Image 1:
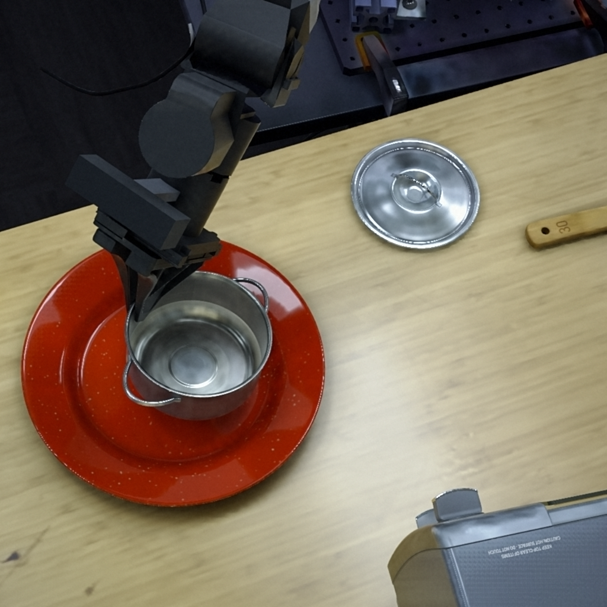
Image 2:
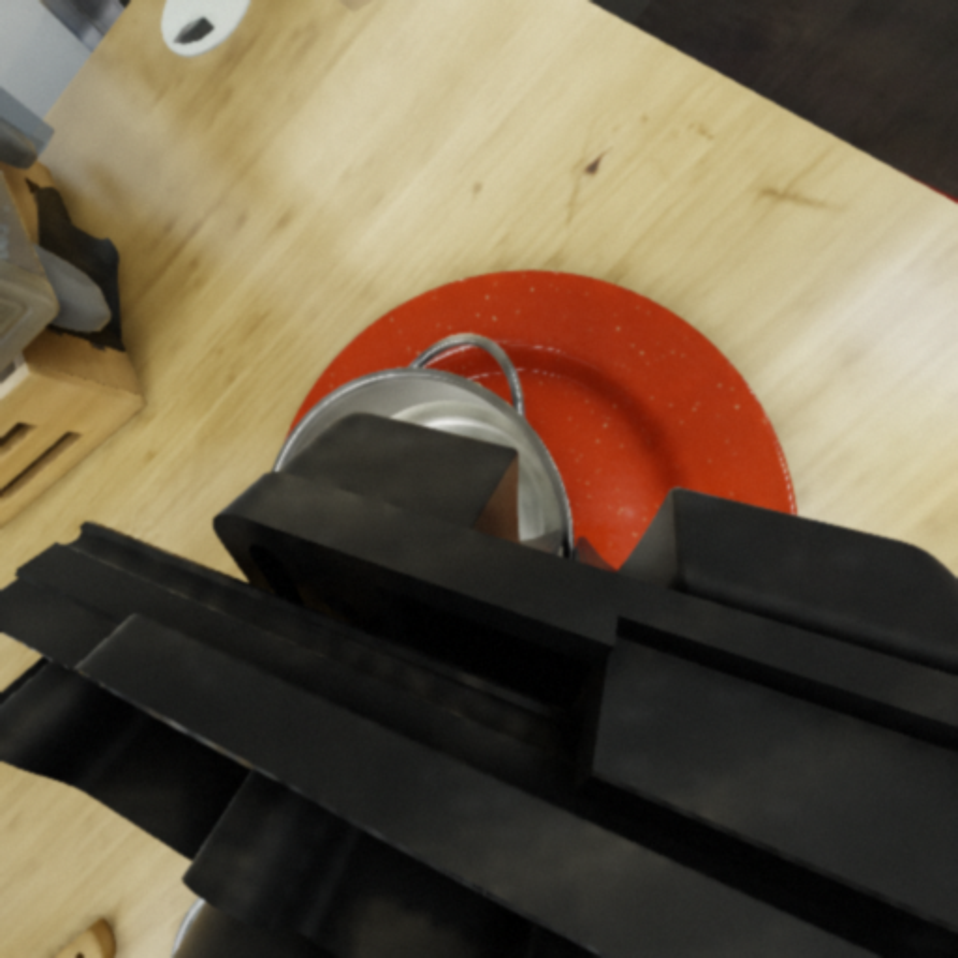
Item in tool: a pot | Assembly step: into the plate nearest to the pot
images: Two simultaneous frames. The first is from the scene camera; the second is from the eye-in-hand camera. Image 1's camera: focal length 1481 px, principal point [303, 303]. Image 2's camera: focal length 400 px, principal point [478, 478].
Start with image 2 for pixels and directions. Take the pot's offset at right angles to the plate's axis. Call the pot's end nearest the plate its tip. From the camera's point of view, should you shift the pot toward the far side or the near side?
The near side
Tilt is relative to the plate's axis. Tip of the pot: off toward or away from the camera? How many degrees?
Toward, 2°
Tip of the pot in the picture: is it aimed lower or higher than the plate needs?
higher
